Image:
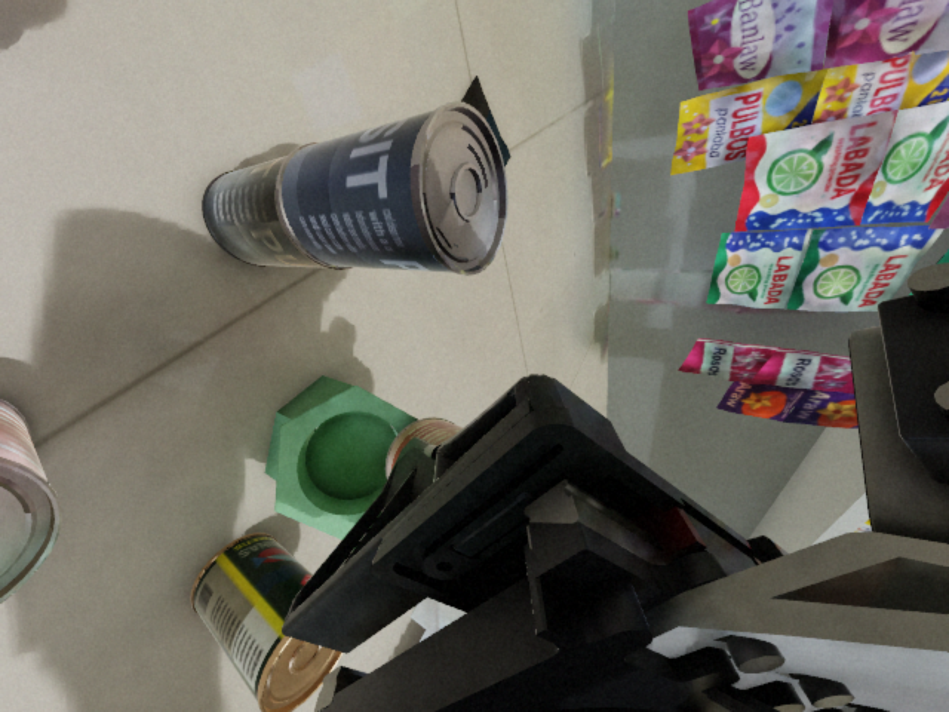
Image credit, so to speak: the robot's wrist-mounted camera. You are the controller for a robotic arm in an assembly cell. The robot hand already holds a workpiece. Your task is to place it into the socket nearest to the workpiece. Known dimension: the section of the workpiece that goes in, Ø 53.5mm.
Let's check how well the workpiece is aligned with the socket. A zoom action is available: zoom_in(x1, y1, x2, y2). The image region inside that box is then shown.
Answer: zoom_in(270, 310, 640, 680)
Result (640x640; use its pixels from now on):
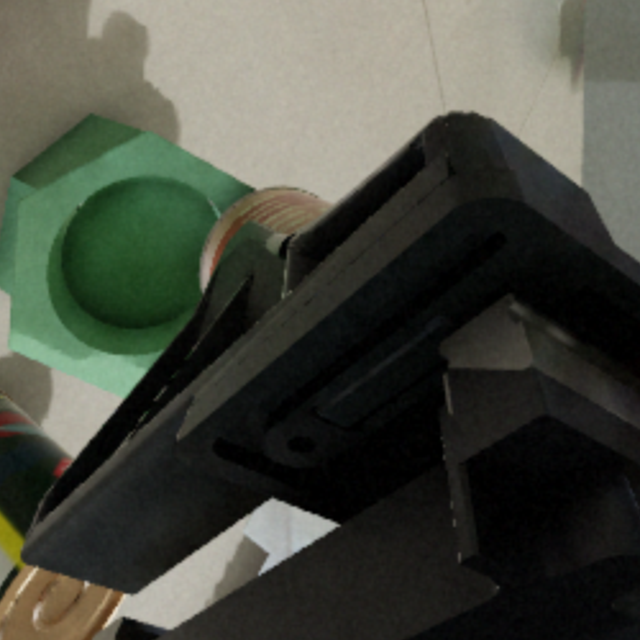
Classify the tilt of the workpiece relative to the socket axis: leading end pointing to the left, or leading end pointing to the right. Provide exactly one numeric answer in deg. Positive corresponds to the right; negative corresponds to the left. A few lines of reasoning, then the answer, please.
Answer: Leading end at [276, 262]
10 mm back along its center line: [285, 270]
If it were straight, that would be at [282, 268]
The difference has a component of 2.5 px to the right
At about 2.94 px/mm, that's 2.5 / 2.94 = 0.9 mm
Its rear end leans asin(0.9 / 10) = 5° that way, so its leading end points to the left
So: -5
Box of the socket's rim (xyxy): [46, 176, 232, 355]
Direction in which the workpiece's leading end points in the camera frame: [-0.41, 0.05, 0.91]
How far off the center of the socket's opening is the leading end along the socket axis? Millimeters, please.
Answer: Hard to tell when looking along the axis: about 0 to 16 mm. A look from the side would help.
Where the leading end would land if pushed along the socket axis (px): [274, 260]
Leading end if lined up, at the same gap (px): [144, 266]
